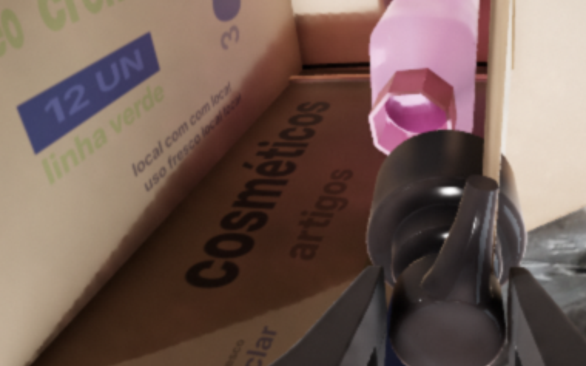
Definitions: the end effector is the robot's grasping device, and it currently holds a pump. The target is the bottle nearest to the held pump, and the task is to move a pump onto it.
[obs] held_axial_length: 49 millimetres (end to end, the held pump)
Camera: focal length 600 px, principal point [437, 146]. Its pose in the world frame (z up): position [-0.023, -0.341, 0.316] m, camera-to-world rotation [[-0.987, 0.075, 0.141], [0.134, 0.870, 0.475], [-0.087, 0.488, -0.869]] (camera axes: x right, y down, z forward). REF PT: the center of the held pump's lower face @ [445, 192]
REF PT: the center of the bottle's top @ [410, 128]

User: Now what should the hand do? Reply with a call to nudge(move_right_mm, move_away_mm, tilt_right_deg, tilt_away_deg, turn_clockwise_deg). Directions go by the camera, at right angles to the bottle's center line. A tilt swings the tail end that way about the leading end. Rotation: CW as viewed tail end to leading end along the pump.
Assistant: nudge(-13.6, 13.8, -4, 2, 0)

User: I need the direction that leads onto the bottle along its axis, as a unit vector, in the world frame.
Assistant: [0.00, 0.00, -1.00]

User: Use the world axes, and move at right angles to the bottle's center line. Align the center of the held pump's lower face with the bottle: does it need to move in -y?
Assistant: No

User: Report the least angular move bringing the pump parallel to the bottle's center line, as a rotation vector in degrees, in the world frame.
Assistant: [-1, 5, 0]

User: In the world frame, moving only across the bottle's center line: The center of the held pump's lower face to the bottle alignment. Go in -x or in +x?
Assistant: +x

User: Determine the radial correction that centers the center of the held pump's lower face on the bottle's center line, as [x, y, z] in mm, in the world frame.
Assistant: [17.2, 8.7, 0.0]
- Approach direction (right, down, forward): [0.09, -0.49, 0.87]
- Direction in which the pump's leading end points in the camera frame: [0.00, -0.47, 0.88]
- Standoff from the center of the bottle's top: 54.1 mm
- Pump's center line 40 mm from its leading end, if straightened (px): [429, 307]
